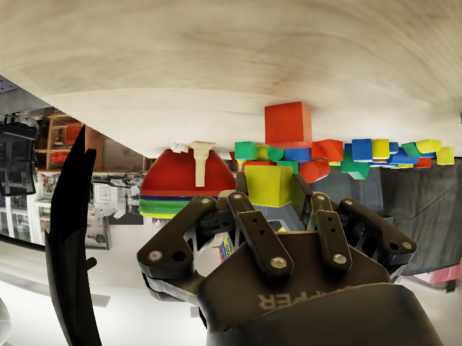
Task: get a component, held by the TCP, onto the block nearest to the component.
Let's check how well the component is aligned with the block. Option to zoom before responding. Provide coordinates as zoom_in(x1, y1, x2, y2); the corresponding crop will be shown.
zoom_in(200, 90, 350, 240)
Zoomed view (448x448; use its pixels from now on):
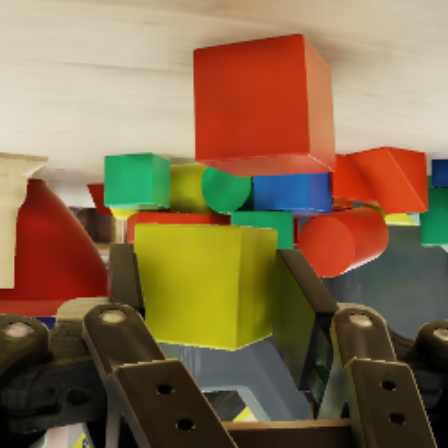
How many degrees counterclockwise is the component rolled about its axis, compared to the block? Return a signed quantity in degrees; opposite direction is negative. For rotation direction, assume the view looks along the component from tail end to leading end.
-1
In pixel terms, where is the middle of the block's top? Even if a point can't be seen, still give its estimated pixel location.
[269, 167]
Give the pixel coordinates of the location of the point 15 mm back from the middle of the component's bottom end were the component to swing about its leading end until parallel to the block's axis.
[209, 283]
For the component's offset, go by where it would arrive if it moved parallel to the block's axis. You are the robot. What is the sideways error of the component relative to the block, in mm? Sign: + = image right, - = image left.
-15.7 mm
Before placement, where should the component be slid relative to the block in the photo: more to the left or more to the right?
It should be slid more to the right.
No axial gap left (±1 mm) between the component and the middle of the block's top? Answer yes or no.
no
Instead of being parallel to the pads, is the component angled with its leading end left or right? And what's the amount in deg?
0°
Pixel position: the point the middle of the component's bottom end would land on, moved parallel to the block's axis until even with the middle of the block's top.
[209, 169]
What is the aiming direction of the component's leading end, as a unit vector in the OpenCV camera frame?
[0.03, -1.00, -0.02]
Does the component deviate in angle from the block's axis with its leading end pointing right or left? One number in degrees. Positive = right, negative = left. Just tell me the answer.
+2
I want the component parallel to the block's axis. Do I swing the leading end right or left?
left
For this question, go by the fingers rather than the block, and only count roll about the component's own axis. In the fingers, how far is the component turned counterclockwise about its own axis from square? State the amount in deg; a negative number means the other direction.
+34
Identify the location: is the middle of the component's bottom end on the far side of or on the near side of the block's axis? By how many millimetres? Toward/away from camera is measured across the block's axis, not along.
Can't tell exactly from this view: probably between 6.0 mm to the near side and 7.0 mm to the far side. I'd look again from closer, or from another side.
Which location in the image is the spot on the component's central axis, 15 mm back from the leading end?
[207, 283]
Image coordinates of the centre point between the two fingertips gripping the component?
[202, 276]
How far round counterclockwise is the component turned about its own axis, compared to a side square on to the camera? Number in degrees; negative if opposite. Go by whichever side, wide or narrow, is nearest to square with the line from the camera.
+23
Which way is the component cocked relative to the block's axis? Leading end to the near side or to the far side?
near side
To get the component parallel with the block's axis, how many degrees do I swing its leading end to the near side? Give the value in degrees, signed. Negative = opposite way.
-2
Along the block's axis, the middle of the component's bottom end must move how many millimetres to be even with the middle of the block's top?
14.9 mm
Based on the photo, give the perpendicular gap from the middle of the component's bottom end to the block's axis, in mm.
16.0
